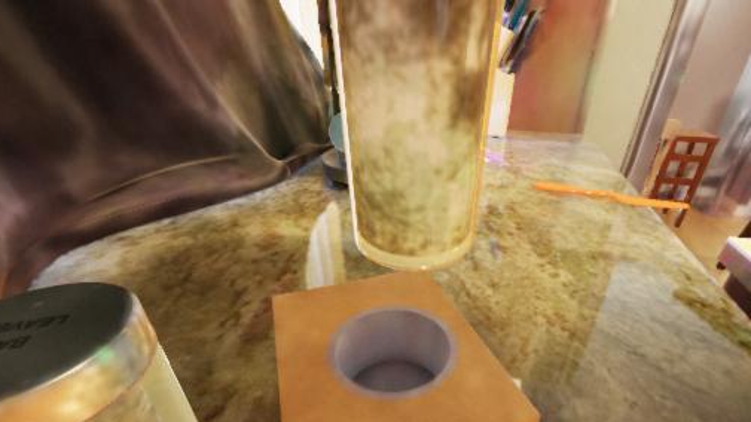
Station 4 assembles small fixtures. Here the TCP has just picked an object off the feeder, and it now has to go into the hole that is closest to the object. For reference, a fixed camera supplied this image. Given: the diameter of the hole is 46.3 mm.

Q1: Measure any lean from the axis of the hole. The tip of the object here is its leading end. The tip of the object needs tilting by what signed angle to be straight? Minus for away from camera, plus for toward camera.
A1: +4.9°
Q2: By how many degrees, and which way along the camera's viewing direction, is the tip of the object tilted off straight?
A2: 4.9° away from the camera
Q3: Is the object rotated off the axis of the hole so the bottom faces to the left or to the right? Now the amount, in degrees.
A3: right, 0.4°
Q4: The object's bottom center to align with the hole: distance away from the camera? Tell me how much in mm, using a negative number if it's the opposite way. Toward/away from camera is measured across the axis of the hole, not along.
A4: -12
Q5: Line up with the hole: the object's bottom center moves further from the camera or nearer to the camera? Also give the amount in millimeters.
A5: nearer, 12 mm
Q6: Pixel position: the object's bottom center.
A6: (414, 239)
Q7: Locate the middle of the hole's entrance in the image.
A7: (393, 345)
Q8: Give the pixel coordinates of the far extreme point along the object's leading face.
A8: (412, 212)
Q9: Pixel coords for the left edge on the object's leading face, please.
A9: (356, 239)
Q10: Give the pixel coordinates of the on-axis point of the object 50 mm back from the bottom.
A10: (415, 93)
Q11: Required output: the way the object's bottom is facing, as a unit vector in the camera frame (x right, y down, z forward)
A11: [-0.02, 0.81, 0.59]
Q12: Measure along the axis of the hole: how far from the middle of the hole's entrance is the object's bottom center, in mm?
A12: 42 mm
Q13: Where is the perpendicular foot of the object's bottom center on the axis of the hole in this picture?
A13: (391, 255)
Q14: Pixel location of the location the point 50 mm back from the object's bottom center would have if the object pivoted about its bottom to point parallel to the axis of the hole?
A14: (416, 91)
